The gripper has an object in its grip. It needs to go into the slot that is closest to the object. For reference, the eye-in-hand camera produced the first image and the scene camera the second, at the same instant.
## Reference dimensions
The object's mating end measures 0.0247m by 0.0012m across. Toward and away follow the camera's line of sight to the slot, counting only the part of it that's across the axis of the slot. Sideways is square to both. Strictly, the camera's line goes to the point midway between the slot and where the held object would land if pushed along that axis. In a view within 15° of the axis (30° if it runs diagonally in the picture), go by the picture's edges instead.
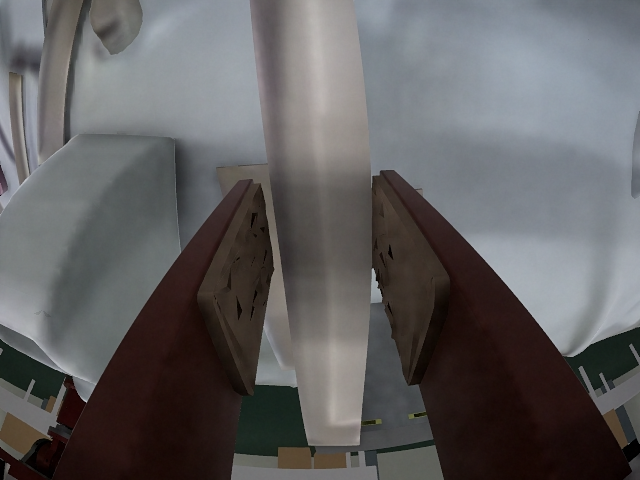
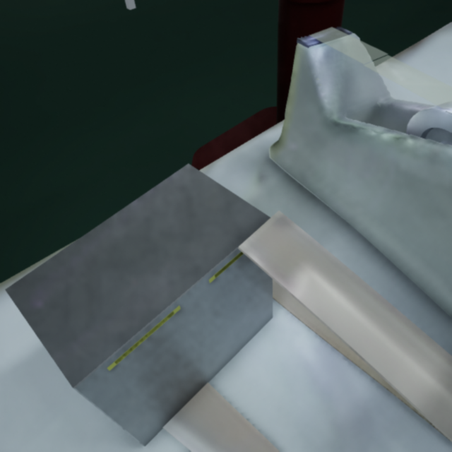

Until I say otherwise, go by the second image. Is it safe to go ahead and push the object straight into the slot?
No. Swing the object's back end 5° up in the image and 11° closer to the camera, pivoting on its leading end. Turn it 6° counterclockwise, as seen from its back end. Move the object 13.5 mm down in the image and 5.6 mm farther from the camera. Then slide it straight in.
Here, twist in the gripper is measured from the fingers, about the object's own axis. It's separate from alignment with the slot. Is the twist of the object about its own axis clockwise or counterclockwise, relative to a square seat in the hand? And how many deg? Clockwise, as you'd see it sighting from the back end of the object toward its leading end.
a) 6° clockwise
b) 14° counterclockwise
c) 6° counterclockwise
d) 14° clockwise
a
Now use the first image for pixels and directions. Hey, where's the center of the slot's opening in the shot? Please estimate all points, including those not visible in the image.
[350, 424]
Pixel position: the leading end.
[333, 445]
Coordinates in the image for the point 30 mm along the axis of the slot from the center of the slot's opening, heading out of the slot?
[353, 405]
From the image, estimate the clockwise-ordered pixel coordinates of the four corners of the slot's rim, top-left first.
[325, 424], [375, 419], [376, 423], [325, 428]
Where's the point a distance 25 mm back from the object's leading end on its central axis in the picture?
[331, 422]
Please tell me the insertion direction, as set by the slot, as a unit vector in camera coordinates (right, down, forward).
[0.05, 0.79, 0.61]
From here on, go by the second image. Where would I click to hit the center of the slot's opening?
[238, 256]
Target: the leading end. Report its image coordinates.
[258, 227]
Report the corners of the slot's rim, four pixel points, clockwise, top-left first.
[214, 275], [260, 235], [260, 238], [215, 278]
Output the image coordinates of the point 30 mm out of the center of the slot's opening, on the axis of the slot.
[298, 302]
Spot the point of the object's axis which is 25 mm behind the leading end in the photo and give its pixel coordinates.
[309, 270]
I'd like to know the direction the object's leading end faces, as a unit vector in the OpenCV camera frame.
[-0.71, -0.62, 0.34]
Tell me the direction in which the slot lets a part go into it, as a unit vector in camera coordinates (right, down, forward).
[-0.69, -0.51, 0.51]
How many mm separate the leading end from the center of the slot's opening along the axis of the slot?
2.5 mm
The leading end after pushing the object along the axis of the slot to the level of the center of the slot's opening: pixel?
[253, 224]
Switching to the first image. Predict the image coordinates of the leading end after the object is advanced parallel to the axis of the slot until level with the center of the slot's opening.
[333, 446]
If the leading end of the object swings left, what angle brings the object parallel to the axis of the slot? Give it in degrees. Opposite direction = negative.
1
